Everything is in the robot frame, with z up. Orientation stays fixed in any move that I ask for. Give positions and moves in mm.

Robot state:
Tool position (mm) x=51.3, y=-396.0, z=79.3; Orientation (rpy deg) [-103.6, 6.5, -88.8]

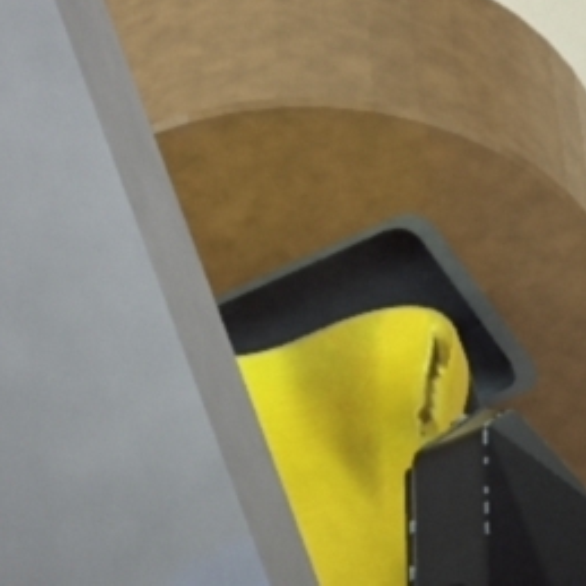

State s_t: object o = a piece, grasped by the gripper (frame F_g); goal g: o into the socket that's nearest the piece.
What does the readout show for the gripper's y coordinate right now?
-396.0
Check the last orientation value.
[-103.6, 6.5, -88.8]
